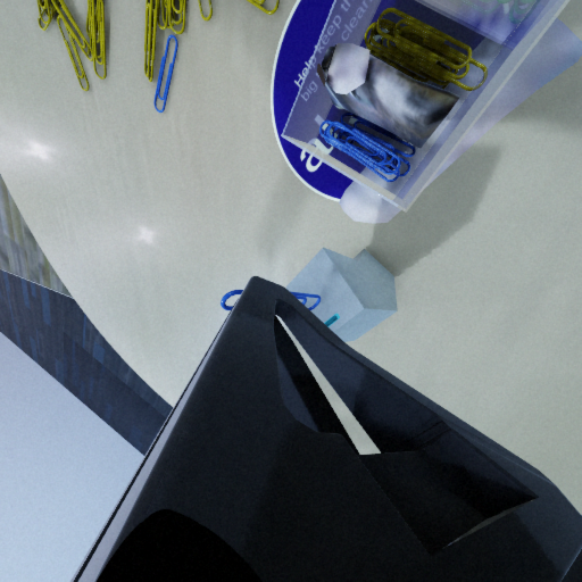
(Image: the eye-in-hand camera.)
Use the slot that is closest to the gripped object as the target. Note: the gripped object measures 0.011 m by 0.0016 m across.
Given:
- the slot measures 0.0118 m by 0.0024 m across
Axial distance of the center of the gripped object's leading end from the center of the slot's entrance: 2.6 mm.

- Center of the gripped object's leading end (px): (317, 303)
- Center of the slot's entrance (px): (328, 323)
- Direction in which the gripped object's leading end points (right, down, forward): [0.68, 0.08, 0.73]
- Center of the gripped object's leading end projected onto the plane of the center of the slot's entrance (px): (320, 304)
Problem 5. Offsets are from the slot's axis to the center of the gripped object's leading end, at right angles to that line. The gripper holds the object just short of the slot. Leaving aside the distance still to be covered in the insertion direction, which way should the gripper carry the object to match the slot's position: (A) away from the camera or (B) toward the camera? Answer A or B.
B
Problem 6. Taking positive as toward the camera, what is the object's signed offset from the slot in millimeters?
-4.3 mm
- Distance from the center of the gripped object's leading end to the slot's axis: 10.1 mm
